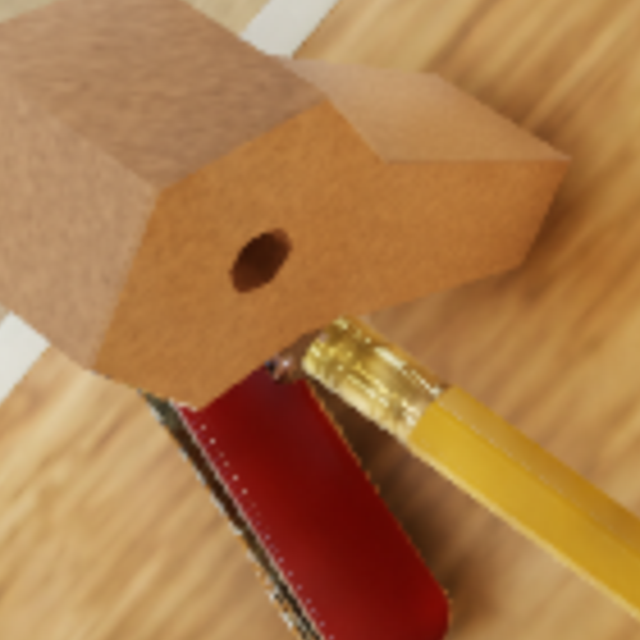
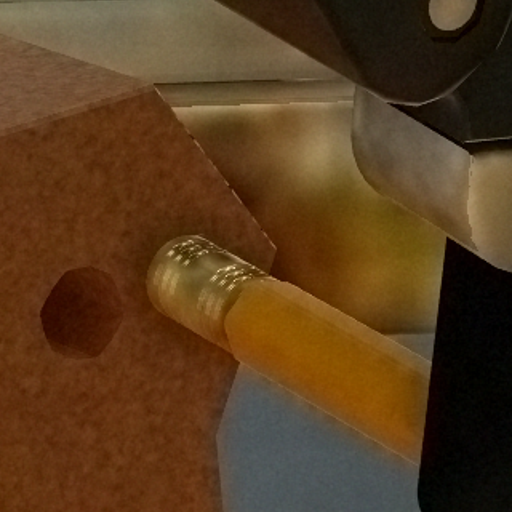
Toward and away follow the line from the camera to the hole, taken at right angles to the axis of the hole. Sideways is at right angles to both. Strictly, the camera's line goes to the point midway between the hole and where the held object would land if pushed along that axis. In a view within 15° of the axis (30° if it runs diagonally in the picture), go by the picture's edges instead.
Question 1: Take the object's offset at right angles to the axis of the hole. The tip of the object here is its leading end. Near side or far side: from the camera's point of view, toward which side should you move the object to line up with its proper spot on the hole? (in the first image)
Far side
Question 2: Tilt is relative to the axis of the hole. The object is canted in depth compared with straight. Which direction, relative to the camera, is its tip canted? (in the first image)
Toward the camera
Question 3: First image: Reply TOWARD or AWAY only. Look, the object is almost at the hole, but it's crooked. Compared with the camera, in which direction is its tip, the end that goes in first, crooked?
TOWARD
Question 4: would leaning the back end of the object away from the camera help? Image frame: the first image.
no
